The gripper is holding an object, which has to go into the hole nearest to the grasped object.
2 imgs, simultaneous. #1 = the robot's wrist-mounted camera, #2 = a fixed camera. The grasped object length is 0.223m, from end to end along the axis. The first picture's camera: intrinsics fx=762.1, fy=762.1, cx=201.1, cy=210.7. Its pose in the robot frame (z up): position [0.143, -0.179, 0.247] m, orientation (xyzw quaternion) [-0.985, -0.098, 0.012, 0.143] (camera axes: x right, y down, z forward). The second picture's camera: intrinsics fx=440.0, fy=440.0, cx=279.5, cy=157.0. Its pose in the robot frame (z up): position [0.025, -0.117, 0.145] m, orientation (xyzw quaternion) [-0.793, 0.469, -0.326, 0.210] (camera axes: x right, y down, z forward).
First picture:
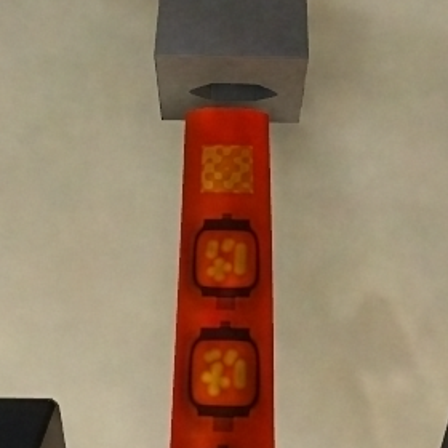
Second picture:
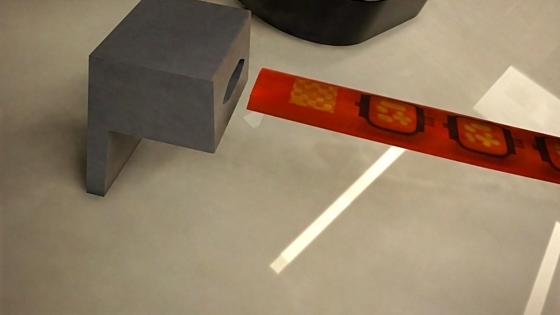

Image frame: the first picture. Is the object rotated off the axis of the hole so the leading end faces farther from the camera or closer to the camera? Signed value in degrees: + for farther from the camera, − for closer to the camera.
-2.9
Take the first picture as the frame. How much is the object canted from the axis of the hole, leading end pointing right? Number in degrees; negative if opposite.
-0.9
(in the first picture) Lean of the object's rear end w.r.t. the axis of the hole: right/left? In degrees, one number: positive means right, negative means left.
+0.9
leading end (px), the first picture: [227, 112]
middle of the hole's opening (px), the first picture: [233, 92]
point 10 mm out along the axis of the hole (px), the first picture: [232, 122]
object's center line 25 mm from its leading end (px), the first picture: [226, 194]
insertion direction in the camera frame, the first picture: [0.04, -0.87, 0.50]
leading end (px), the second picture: [254, 86]
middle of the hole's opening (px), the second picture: [234, 79]
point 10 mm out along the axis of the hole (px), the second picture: [264, 85]
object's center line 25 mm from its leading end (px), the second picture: [332, 105]
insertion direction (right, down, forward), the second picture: [-0.97, -0.22, 0.08]
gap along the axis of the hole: 7.0 mm
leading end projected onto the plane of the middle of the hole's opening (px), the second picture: [232, 81]
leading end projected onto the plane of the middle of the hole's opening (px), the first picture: [227, 91]
